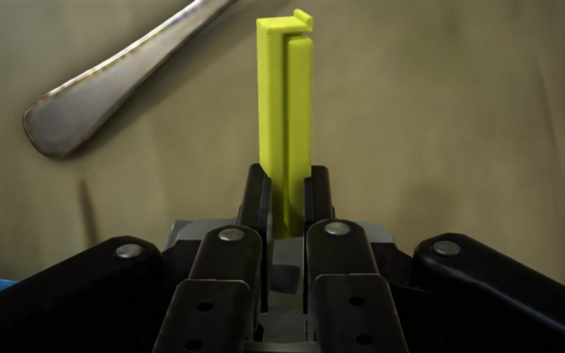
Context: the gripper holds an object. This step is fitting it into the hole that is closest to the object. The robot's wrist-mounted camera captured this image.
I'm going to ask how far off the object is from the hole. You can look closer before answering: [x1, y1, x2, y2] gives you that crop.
[150, 40, 460, 350]
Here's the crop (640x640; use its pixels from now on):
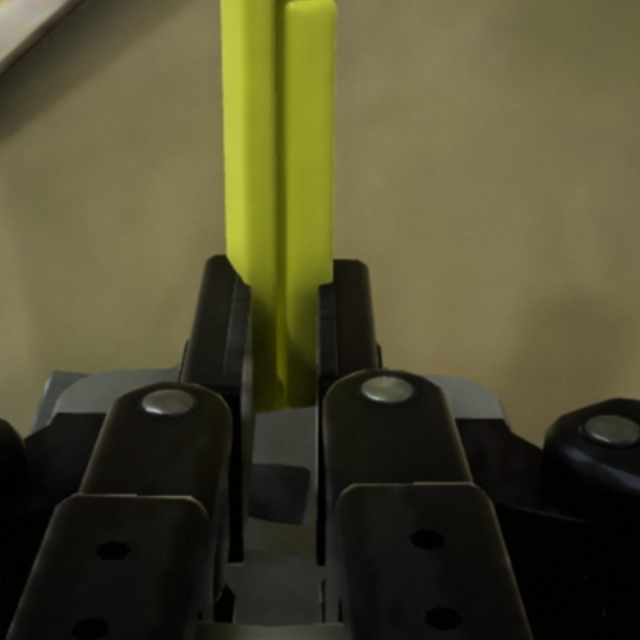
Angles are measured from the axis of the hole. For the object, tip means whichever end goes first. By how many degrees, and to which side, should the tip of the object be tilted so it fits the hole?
7° to the left
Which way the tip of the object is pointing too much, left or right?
It points too much to the right.
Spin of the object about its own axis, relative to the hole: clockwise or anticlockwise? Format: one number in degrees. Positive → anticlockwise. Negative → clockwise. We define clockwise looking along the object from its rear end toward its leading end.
+17
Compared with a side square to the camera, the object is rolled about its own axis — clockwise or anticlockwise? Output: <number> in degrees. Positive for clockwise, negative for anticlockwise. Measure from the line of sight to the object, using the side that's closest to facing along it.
-16
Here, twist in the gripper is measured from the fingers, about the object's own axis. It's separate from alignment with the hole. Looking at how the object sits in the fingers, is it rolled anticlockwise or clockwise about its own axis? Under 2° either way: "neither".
anticlockwise
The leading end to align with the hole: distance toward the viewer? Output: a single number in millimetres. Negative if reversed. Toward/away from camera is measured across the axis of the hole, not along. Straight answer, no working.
+0.8
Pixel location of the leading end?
(278, 396)
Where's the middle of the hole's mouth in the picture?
(267, 491)
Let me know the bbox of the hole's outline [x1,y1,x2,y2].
[221, 463, 311, 525]
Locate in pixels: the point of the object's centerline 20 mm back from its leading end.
(277, 250)
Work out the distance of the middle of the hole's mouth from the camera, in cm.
17.6 cm
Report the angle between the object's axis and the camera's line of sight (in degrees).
60
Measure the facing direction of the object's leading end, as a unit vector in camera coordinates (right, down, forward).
[0.01, 0.91, 0.42]
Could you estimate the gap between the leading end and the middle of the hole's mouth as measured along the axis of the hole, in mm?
13.8
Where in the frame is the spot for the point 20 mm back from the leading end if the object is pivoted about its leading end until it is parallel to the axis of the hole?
(298, 252)
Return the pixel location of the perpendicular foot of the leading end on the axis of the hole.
(280, 399)
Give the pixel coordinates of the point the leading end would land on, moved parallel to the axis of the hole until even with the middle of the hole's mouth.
(265, 487)
